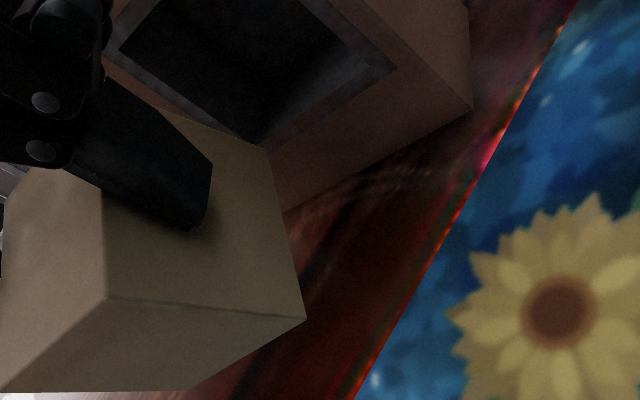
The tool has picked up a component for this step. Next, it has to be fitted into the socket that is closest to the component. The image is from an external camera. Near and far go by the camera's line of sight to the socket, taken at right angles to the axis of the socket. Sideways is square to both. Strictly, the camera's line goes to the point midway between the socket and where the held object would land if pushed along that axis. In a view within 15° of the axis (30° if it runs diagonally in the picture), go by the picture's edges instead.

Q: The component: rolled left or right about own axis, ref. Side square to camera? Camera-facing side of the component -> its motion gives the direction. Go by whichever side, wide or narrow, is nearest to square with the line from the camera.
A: right
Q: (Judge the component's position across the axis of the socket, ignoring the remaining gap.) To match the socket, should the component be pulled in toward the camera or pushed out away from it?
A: Pulled in
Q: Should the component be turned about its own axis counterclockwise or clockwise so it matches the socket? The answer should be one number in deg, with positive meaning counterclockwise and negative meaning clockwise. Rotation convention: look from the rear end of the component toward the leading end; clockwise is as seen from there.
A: 1
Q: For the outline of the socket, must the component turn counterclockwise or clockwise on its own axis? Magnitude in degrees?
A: counterclockwise, 1 degree
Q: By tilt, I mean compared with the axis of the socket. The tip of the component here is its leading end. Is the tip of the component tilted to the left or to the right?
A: The tip is tilted to the left.
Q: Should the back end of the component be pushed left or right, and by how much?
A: Left, 22°
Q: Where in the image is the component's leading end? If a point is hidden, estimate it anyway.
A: [139, 174]
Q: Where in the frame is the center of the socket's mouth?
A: [240, 58]
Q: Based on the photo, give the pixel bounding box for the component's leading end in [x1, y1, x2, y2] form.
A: [3, 82, 267, 235]
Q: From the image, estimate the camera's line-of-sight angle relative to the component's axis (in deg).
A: 54 degrees
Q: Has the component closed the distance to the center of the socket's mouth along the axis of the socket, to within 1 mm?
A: no
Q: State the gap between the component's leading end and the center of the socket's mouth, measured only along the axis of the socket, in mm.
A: 38.0 mm
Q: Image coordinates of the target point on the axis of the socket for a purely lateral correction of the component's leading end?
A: [213, 140]
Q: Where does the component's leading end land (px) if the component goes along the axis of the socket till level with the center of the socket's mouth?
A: [173, 94]
